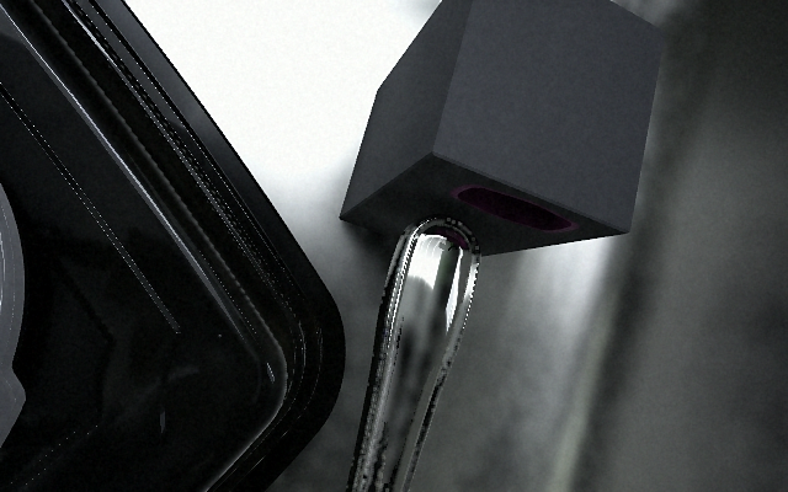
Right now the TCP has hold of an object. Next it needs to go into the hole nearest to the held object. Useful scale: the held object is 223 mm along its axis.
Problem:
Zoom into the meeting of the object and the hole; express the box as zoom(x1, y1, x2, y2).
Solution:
zoom(270, 92, 670, 492)
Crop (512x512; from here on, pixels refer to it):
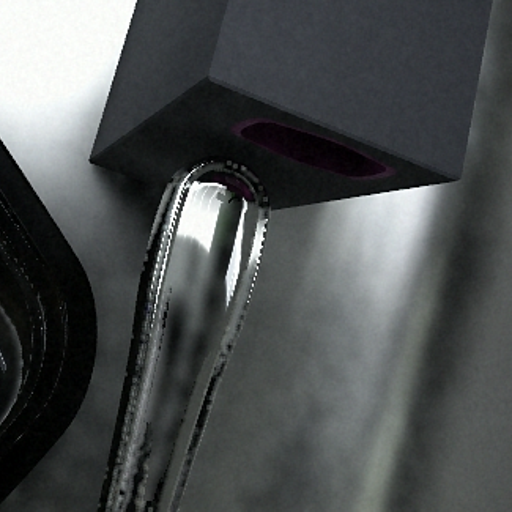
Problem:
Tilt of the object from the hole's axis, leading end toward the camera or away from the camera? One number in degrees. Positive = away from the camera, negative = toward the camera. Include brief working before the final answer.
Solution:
If it were straight, the object would be seen about 74° from end-on
It's seen about 71° from end-on
Its rear end leans 74 - 71 = 3° toward the camera, so its leading end points away from the camera
Answer: 3
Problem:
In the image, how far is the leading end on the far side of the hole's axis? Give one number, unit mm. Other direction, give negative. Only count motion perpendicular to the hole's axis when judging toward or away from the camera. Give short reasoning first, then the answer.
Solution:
Leading end at (229, 161), hole at (312, 151)
Gap along the axis ≈ 2.1 mm
Pushed straight in, it lands at (232, 150)
Its miss has a component of 16.7 px away from the camera
Scale that way ≈ 1.73 px/mm
Offset = 16.7 / 1.73 = 9.7 mm
Answer: 9.7
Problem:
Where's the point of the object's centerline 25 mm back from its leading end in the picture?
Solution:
(195, 293)
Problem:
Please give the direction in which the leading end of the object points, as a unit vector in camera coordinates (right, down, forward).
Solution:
[0.27, -0.93, 0.25]
